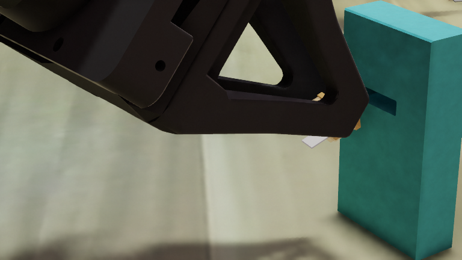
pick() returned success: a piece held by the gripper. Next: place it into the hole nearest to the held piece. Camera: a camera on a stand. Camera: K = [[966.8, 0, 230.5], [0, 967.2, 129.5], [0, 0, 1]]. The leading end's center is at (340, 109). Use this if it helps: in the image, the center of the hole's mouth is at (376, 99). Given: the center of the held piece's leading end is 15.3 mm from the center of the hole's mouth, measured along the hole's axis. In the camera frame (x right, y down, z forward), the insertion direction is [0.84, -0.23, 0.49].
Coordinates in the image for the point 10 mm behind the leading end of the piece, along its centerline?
(316, 124)
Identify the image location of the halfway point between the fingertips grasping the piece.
(337, 110)
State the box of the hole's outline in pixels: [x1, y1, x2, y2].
[357, 83, 396, 116]
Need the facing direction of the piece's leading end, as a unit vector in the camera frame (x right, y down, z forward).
[0.79, -0.50, 0.36]
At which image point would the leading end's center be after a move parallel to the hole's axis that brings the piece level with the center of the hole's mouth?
(378, 98)
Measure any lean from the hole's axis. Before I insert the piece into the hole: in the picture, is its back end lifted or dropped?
Dropped
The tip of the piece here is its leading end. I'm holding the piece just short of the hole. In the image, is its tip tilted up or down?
Up
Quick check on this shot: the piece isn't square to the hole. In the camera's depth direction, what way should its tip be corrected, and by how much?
Away from the camera, 7°
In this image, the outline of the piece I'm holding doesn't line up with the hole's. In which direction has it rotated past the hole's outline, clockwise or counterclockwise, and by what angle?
Clockwise, 9°.
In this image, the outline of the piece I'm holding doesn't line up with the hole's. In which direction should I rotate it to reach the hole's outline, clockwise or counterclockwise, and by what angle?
Counterclockwise, 9°.
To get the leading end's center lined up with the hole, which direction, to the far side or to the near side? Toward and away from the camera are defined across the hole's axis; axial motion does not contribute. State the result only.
far side
